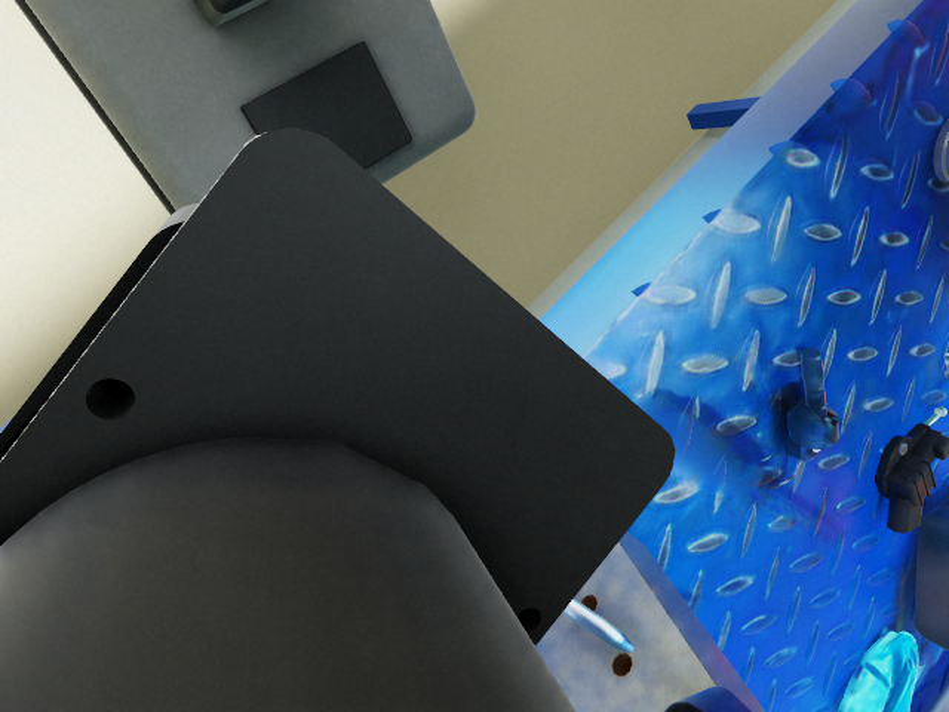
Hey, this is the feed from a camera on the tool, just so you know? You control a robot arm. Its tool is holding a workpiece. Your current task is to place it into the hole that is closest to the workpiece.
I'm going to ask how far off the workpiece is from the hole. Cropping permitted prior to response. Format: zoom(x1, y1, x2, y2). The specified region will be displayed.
zoom(550, 562, 700, 712)
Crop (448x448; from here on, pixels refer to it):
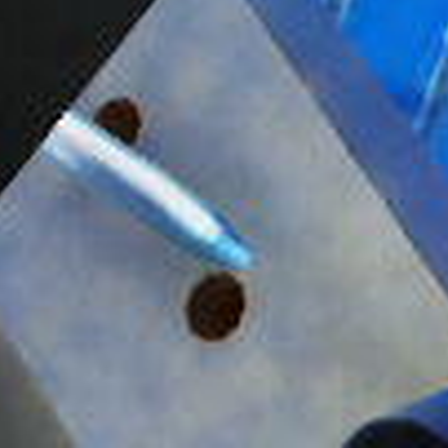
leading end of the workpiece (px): (243, 259)
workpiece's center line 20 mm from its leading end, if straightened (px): (139, 199)
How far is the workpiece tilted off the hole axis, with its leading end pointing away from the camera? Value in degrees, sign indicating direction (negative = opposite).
-16.1
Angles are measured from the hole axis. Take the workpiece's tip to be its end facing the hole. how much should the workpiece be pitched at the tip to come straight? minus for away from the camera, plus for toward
-16.1°
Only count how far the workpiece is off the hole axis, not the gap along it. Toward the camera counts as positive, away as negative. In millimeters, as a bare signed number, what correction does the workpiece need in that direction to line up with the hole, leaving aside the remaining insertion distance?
-4
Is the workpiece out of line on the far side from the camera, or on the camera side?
On the camera side, 4 mm.
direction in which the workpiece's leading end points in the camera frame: [0.76, 0.59, 0.27]
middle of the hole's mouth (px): (215, 307)
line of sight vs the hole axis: 33.5°
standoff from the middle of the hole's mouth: 5 mm
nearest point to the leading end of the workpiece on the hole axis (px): (191, 294)
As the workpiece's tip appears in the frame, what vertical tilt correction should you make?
Tip tilted up
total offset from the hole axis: 7 mm
